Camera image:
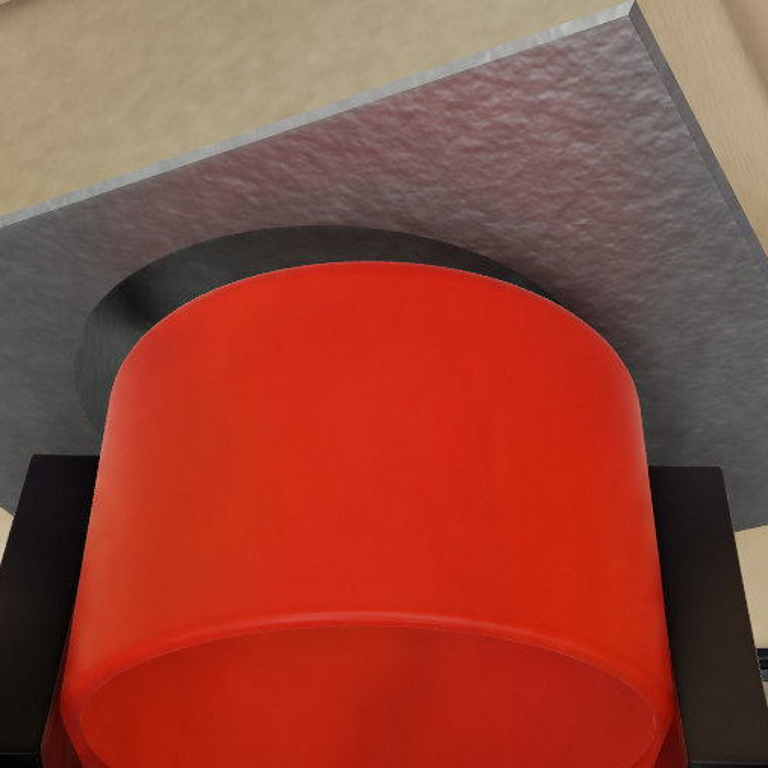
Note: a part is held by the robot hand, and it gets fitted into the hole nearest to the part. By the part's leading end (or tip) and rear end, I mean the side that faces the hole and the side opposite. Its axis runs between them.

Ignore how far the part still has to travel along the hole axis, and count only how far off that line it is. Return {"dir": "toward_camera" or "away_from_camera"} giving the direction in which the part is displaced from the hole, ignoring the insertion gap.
{"dir": "toward_camera"}
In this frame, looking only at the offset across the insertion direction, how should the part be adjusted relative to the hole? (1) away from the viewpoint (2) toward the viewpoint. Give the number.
1
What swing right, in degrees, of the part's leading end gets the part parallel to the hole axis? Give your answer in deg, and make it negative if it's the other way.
1
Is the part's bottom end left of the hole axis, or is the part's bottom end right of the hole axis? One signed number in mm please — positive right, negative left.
4
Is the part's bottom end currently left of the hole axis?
no
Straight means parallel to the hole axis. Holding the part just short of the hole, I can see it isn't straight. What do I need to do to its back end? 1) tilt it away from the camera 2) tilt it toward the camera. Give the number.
2
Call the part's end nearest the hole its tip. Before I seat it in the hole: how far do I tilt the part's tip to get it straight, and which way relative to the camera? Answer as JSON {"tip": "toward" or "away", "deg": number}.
{"tip": "away", "deg": 3}
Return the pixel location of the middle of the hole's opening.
[338, 395]
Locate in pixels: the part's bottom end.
[376, 400]
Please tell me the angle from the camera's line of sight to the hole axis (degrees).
56 degrees
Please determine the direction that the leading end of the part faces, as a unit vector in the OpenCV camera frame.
[-0.01, -0.83, 0.55]
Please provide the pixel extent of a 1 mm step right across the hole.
9.9
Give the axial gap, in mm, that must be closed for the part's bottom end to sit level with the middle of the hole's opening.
4 mm
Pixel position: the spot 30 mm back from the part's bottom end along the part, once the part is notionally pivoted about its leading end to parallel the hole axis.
[365, 684]
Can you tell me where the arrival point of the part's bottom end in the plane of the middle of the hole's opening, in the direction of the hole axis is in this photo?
[377, 370]
